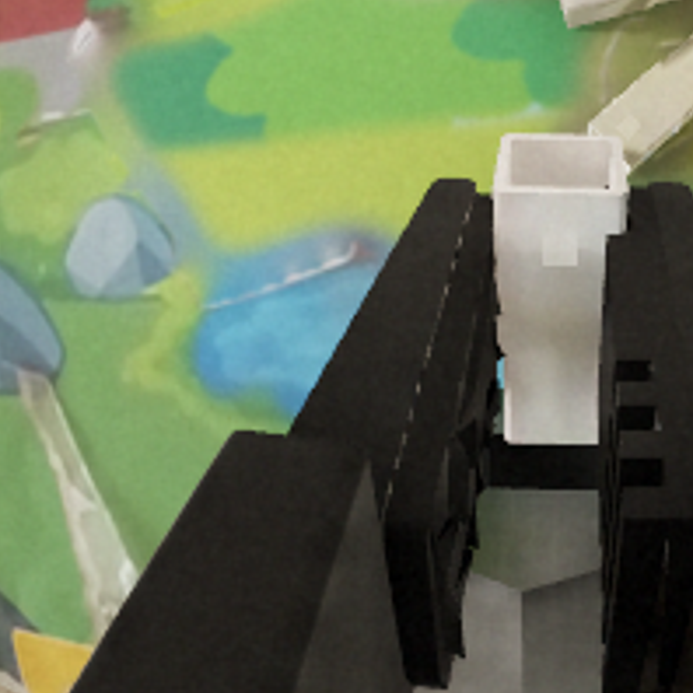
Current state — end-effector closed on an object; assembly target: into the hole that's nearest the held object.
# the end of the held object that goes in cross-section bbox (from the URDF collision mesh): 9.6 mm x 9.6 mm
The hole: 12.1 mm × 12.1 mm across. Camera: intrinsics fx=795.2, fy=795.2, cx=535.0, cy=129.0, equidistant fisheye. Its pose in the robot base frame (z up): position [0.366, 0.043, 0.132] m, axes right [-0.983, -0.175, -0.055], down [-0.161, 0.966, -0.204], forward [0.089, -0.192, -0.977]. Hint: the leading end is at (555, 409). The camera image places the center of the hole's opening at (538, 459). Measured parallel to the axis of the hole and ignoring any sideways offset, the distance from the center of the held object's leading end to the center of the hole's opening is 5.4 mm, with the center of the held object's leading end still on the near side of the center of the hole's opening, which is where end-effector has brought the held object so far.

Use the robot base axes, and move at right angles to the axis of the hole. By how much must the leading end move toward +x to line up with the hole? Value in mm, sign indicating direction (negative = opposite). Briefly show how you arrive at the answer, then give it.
Move to the right ≈ -1.5 mm, along [-0.98, -0.17, -0.04]
Move away from the viewer ≈ 0.3 mm, along [0.08, -0.24, -0.97]
x: -1.5 × -0.98 + 0.3 × 0.08 = 1.5 mm
Final answer: 1.5

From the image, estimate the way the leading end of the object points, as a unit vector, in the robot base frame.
[-0.11, 0.80, -0.60]

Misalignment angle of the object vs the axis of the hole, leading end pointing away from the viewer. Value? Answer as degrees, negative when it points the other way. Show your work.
If it were straight, the object would be seen about 67° from end-on
It's seen about 45° from end-on
Its back end leans 67 - 45 = 22° toward the viewer, so its leading end points away from the viewer
Final answer: 22

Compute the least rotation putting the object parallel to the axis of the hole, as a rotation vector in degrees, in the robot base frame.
[22, 4, 1]

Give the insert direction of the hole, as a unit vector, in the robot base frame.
[-0.16, 0.96, -0.25]

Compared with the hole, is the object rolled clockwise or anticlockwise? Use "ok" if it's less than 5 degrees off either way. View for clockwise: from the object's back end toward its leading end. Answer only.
ok

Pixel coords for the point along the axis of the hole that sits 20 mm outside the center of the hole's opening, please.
(538, 258)

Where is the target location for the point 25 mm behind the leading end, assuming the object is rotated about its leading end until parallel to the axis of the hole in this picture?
(556, 141)

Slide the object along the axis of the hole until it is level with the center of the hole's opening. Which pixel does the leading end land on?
(554, 461)
